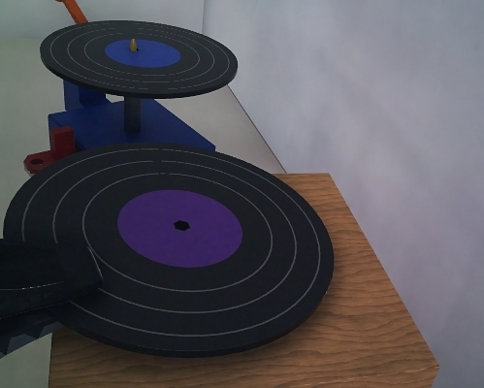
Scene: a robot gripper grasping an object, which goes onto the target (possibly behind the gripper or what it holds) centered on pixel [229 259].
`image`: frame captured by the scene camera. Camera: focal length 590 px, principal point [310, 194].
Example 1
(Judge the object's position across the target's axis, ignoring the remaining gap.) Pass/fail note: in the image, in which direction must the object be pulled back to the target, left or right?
Right
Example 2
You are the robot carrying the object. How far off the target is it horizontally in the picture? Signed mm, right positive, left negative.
-24.4 mm
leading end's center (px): [180, 232]
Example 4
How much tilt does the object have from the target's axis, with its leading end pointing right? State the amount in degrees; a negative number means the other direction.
-5.1
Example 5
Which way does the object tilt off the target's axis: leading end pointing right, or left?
left
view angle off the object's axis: 51.5°
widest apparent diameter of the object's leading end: 330 px
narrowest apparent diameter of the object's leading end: 207 px
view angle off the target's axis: 50.0°
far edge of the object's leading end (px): [193, 152]
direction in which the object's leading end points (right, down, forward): [-0.26, 0.81, 0.53]
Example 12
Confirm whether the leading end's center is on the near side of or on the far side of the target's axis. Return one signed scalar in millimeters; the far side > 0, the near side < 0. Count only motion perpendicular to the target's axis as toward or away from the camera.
5.8
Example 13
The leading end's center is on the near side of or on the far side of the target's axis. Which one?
far side
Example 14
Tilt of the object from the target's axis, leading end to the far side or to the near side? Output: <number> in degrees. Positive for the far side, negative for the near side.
0.6
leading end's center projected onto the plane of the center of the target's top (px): [179, 247]
